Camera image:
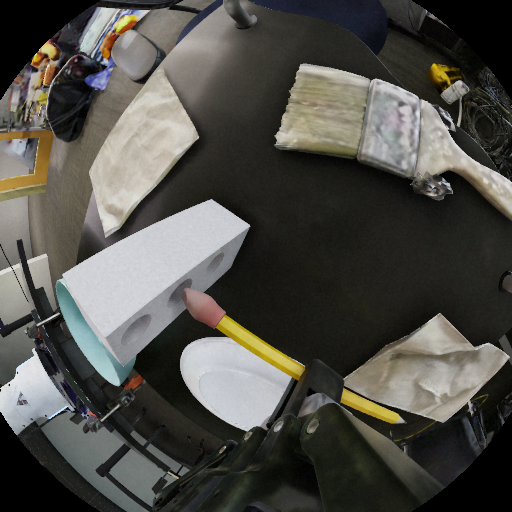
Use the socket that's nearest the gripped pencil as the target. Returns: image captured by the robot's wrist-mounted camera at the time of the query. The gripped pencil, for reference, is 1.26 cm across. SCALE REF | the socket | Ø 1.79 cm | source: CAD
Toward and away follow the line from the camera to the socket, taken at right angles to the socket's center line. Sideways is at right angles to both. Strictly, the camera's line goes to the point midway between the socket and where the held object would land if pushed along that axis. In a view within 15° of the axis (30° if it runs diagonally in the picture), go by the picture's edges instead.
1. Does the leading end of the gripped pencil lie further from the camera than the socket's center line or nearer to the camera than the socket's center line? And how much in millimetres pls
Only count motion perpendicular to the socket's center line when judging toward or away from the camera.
1.6 mm nearer
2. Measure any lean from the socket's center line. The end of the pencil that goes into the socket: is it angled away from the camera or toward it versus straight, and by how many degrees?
Toward the camera, 3°
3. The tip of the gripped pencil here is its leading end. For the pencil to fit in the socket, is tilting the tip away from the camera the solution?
Yes
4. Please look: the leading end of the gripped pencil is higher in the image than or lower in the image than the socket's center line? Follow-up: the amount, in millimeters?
1.5 mm higher
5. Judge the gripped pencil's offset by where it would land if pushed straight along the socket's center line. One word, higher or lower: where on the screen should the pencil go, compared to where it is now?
lower
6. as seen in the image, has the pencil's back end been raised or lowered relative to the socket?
it's been raised.
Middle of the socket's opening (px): (180, 293)
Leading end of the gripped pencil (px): (183, 292)
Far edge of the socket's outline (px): (184, 296)
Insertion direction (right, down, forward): [-0.80, -0.58, 0.13]
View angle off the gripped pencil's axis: 75 degrees
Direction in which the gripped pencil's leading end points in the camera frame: [-0.81, -0.57, 0.08]
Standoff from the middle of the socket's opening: 1.4 mm
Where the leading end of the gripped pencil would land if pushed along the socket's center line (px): (181, 290)
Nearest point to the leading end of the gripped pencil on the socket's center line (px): (182, 295)
